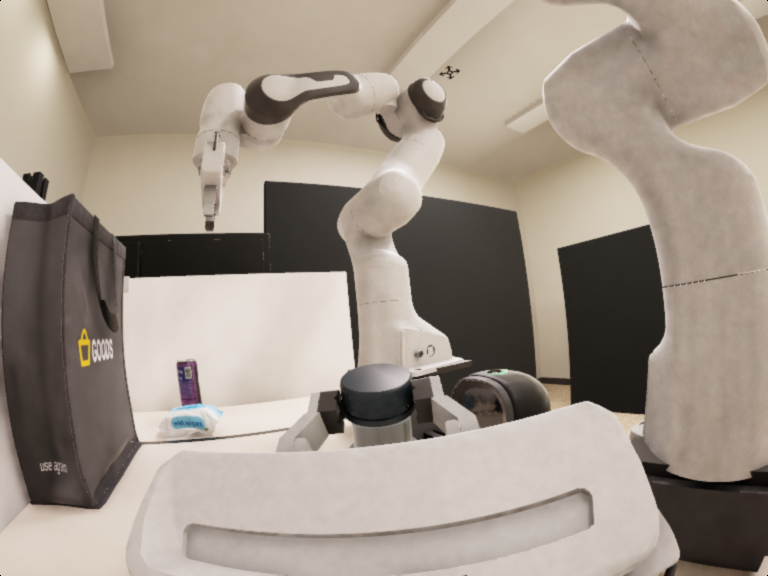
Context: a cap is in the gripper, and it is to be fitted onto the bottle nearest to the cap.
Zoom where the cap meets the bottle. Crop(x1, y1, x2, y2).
crop(320, 340, 440, 460)
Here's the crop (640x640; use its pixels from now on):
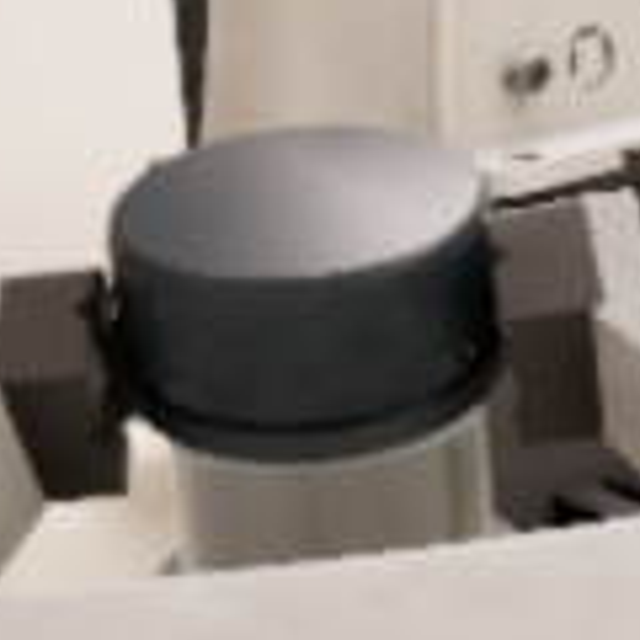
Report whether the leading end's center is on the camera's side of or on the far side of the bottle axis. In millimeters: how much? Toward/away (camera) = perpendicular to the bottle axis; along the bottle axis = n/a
Camera's side, 0.3 mm
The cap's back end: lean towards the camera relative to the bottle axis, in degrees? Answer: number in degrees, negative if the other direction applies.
+15
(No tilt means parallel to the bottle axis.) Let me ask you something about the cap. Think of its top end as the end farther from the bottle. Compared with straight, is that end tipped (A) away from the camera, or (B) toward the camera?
B
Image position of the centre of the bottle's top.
(324, 418)
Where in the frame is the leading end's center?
(314, 361)
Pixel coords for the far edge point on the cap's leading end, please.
(306, 276)
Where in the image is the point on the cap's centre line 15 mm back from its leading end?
(300, 232)
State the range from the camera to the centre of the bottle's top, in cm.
18.6 cm
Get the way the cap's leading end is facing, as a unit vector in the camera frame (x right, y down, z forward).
[0.09, 0.98, 0.16]
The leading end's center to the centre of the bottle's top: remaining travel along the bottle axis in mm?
6.4 mm
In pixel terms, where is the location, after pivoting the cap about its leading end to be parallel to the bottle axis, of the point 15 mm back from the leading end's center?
(300, 220)
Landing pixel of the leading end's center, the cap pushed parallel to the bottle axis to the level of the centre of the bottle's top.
(320, 420)
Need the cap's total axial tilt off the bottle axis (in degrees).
15 degrees
